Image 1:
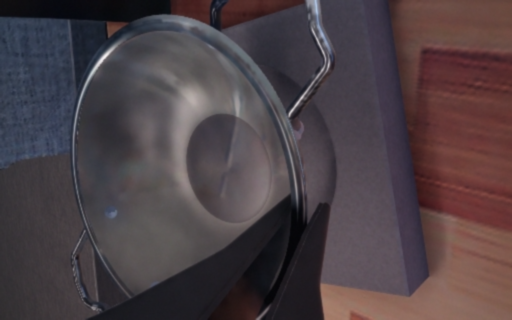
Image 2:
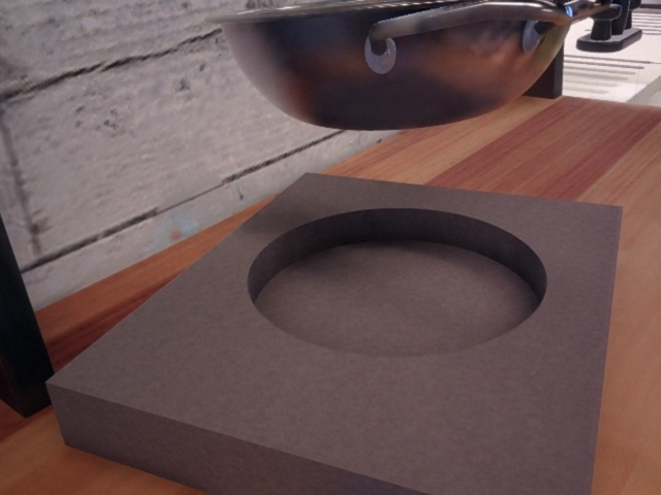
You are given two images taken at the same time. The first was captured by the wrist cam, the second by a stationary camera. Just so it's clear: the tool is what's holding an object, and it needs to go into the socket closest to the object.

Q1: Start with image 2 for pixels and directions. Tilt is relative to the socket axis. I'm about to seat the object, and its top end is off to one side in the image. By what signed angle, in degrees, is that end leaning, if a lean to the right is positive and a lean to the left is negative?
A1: -2°
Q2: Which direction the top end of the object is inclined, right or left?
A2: It is inclined to the left.
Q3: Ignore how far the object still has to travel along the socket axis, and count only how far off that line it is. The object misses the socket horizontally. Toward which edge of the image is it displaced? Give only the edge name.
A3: right
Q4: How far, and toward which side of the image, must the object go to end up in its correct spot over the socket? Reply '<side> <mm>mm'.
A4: left 1.9mm
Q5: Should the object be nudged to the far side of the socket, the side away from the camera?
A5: No
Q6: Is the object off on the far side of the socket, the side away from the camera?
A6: Yes
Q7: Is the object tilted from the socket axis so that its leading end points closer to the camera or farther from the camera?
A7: closer
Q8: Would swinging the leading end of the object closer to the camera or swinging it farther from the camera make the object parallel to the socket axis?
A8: farther
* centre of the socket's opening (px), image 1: (256, 157)
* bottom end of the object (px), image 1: (227, 167)
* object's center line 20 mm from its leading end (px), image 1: (186, 179)
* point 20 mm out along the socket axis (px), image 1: (223, 169)
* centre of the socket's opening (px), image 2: (393, 267)
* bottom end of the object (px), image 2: (399, 114)
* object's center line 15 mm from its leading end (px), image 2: (397, 57)
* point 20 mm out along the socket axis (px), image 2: (393, 199)
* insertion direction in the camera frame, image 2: [0.05, 0.89, 0.46]
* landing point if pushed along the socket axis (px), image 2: (400, 234)
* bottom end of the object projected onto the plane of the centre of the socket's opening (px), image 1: (290, 144)
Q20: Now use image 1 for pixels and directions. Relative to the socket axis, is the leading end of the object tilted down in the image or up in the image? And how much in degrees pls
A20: 3° down
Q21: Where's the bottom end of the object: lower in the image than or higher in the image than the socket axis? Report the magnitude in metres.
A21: 0.0003 m higher
